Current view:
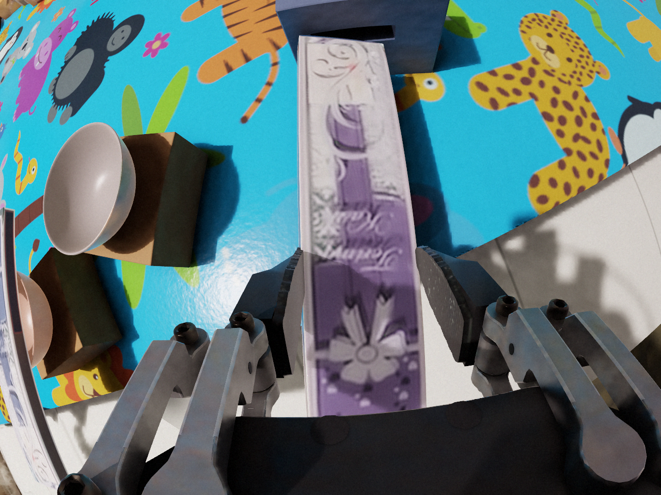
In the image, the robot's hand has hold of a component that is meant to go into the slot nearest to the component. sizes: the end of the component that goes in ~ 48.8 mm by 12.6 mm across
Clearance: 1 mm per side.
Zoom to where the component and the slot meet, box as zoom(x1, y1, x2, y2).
zoom(140, 0, 540, 400)
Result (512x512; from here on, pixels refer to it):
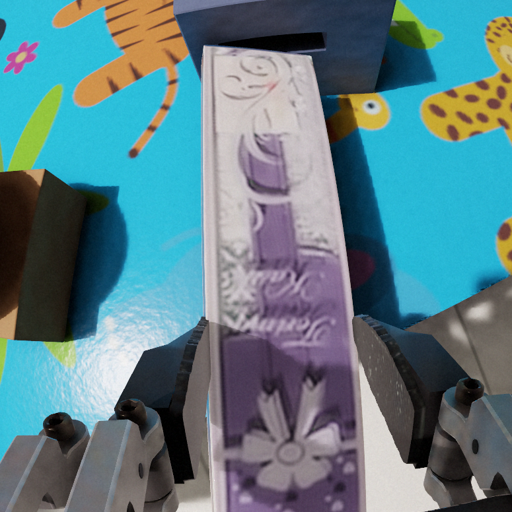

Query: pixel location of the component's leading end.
[256, 57]

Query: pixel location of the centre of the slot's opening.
[271, 46]

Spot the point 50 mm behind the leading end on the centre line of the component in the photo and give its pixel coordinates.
[265, 141]

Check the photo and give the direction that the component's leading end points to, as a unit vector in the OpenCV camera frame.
[-0.05, -0.98, 0.22]

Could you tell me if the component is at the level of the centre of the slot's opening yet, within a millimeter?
No

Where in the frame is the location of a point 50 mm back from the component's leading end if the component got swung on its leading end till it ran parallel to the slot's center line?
[267, 149]

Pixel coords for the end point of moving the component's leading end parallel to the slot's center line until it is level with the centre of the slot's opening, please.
[255, 48]

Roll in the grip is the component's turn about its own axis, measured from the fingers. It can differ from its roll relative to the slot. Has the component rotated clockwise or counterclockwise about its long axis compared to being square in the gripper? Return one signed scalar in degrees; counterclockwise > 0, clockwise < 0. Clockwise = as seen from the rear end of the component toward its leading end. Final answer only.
-12.7

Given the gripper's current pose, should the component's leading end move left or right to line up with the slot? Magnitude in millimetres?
Right, 7.5 mm

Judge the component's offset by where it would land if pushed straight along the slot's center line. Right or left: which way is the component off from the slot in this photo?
It's off to the left.

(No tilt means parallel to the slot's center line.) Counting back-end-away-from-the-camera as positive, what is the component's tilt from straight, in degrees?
-7.6 degrees

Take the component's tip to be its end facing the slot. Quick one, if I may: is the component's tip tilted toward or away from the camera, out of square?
Away

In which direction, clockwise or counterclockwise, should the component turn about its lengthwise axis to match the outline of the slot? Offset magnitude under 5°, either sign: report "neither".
Counterclockwise

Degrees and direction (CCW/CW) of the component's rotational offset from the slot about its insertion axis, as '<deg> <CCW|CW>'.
17.7 CW

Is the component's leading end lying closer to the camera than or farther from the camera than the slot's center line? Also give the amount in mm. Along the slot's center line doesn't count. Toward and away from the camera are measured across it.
Farther, 0.1 mm

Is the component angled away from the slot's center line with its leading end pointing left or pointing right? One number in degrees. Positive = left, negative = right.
-0.6

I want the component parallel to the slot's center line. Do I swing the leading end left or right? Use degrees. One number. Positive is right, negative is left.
-0.6
